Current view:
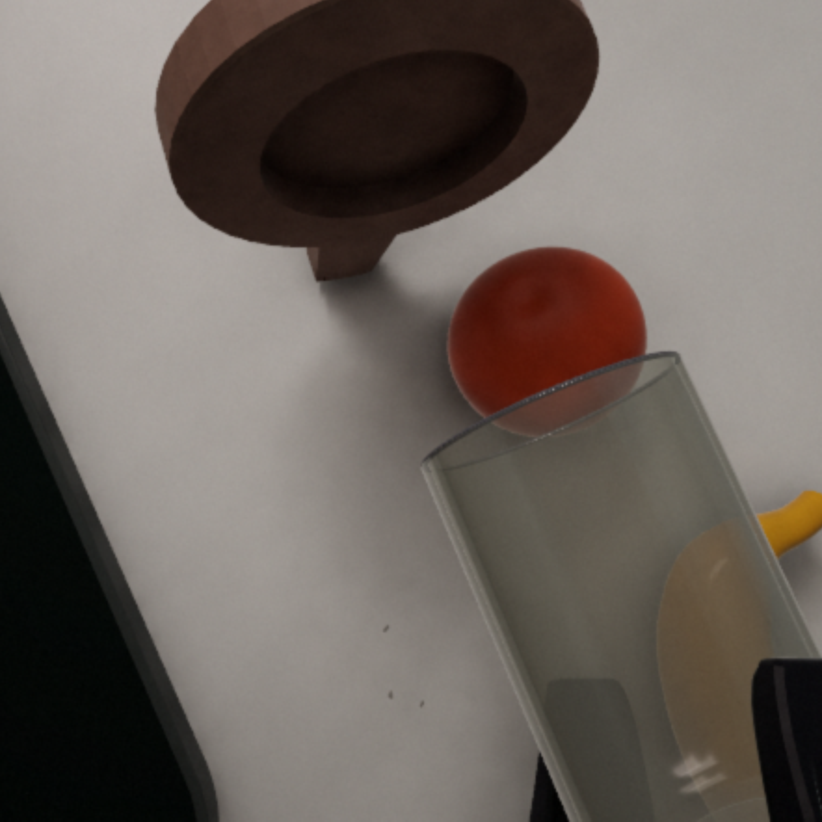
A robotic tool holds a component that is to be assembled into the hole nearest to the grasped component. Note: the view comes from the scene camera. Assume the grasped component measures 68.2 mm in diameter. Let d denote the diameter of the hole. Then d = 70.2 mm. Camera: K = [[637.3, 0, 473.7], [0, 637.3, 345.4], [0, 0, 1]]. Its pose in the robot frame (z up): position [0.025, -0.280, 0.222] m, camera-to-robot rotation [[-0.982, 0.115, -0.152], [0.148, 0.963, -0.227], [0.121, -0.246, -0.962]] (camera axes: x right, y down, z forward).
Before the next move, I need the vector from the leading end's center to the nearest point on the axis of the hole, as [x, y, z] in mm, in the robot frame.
[13.9, 2.7, 5.7]

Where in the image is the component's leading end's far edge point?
(552,431)

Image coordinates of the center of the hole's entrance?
(399,148)

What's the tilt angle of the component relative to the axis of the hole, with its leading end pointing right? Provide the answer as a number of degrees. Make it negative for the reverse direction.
-3

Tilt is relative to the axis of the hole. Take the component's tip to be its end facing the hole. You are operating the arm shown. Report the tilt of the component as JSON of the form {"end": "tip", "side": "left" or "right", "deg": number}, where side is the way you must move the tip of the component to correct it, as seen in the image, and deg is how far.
{"end": "tip", "side": "right", "deg": 3}

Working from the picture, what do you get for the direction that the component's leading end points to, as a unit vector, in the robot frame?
[0.22, -0.97, -0.10]

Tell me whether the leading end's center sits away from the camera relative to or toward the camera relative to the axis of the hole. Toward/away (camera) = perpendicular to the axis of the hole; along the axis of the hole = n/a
away

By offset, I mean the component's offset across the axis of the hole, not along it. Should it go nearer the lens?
Yes

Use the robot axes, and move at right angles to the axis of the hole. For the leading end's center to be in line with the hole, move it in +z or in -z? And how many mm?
+z, 5.7 mm

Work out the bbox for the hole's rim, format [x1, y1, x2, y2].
[259, 50, 526, 218]

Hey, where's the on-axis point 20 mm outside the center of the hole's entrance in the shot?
(423,217)

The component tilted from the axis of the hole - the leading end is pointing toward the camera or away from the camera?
away

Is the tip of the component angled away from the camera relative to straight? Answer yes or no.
yes

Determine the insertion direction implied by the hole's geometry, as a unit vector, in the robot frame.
[0.19, -0.98, 0.00]

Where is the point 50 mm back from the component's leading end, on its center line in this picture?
(640,617)

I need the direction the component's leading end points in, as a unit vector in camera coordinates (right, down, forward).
[-0.37, -0.88, 0.29]

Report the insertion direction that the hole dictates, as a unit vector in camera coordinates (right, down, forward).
[-0.33, -0.92, 0.19]

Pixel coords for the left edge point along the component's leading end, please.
(422,467)

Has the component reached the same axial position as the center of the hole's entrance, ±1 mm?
no

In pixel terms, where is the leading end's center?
(549,413)

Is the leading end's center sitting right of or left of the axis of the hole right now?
right

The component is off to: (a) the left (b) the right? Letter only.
b

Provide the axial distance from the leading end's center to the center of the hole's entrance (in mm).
76.1 mm
